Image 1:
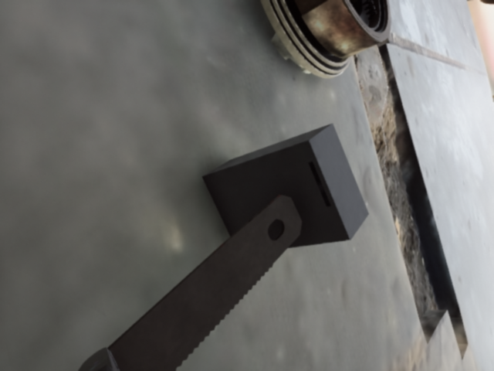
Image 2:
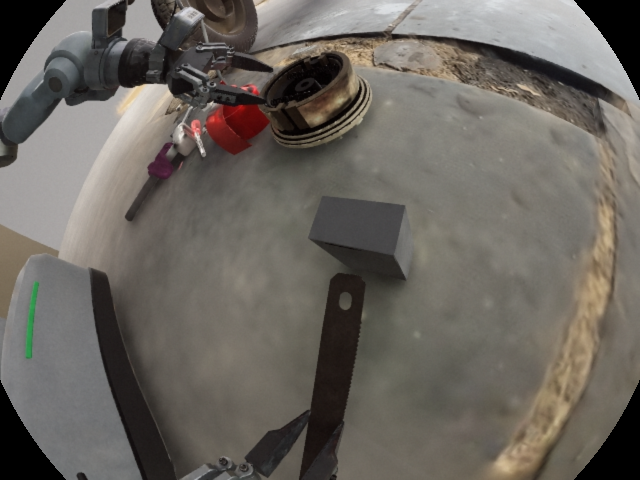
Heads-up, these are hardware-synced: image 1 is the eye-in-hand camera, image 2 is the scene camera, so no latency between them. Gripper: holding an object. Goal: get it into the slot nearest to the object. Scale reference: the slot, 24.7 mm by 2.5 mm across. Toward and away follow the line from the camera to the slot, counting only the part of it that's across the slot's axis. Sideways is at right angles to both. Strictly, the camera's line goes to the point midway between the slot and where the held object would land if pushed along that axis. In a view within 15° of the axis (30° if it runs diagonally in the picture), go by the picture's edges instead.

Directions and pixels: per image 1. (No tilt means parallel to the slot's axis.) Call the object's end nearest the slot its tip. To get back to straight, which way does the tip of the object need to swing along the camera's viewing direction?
Away from the camera
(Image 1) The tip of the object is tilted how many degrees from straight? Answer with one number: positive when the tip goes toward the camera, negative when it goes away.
+13°
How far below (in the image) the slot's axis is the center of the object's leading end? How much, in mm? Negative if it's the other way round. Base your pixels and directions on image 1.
0.6
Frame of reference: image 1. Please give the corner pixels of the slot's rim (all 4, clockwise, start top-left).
(308, 162), (312, 161), (331, 205), (326, 206)
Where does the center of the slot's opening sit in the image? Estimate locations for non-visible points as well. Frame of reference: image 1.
(319, 184)
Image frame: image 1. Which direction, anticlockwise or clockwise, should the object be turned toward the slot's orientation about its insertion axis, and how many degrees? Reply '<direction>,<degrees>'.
anticlockwise,4
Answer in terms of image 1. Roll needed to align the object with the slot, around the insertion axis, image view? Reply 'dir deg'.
ccw 4
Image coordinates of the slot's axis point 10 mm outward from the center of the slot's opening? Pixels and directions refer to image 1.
(311, 192)
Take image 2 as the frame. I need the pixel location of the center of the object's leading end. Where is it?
(349, 274)
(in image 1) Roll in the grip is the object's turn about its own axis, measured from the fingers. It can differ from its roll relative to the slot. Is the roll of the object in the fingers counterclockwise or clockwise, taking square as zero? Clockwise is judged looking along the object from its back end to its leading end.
Clockwise
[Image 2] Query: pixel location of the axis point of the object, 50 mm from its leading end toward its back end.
(337, 350)
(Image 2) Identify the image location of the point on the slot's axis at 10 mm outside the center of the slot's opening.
(337, 262)
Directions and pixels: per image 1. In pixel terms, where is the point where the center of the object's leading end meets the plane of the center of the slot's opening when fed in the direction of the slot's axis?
(307, 197)
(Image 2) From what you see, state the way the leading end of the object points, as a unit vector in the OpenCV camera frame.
[0.13, -0.99, 0.10]
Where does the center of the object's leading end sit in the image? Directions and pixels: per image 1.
(295, 209)
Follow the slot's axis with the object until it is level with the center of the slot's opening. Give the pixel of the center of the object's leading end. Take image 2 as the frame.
(355, 253)
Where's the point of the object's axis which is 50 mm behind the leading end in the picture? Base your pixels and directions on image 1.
(228, 275)
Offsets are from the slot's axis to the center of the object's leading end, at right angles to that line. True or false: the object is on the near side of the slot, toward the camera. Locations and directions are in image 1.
False
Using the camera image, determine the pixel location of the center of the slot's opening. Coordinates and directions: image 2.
(342, 246)
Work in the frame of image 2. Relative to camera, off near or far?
Far
